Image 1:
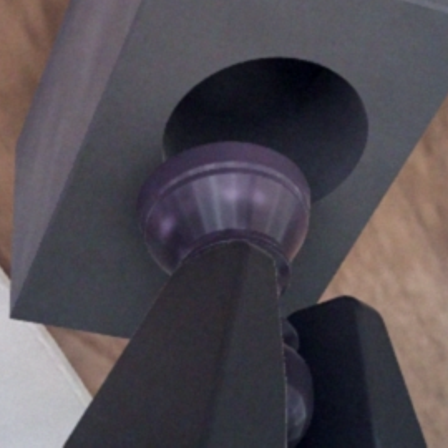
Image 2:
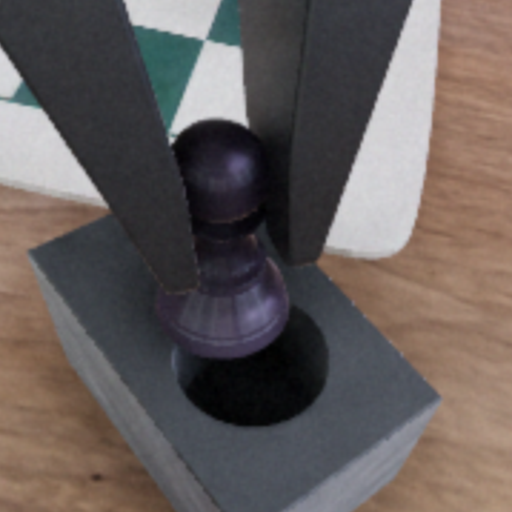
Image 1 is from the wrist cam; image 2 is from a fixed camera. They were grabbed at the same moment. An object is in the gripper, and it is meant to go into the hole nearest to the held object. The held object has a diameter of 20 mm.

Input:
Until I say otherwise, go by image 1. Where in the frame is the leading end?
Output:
x=222, y=204
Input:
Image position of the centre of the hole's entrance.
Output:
x=265, y=141
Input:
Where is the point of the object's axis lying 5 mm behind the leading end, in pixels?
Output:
x=227, y=237
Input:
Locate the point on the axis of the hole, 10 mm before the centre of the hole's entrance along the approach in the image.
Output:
x=281, y=203
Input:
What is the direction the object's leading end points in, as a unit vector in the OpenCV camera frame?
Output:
[-0.07, -0.61, 0.79]
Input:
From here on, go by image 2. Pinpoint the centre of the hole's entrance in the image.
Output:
x=252, y=356
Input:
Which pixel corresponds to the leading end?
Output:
x=223, y=305
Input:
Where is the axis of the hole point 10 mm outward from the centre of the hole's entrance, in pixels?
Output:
x=255, y=317
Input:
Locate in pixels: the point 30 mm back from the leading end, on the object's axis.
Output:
x=217, y=141
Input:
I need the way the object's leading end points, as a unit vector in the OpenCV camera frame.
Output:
[-0.10, 0.53, 0.84]
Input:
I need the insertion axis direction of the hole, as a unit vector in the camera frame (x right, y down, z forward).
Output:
[-0.13, 0.49, 0.86]
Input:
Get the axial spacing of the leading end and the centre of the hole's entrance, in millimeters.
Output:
1 mm
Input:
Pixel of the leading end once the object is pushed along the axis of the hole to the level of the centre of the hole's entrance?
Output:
x=223, y=308
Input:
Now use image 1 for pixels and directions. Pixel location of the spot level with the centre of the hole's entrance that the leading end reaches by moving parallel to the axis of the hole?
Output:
x=222, y=200
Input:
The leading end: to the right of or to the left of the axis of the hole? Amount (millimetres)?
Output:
left, 6 mm
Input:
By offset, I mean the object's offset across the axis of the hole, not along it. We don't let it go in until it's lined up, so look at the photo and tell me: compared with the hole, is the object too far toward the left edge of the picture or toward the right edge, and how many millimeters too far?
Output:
Toward the left edge, 6 mm
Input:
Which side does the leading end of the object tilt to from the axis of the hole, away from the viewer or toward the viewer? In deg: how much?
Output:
toward, 2.3 deg
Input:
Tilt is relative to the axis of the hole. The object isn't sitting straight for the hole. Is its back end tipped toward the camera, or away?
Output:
Away
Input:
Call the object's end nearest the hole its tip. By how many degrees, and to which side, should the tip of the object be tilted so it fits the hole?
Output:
2.1° to the left
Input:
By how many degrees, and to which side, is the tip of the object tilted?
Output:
2.1° to the right
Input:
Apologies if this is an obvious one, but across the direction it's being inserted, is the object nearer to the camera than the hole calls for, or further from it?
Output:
further
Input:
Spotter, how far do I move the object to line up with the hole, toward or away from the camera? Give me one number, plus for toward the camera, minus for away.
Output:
+7 mm
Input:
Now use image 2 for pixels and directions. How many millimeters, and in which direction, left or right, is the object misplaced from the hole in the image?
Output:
5 mm, left
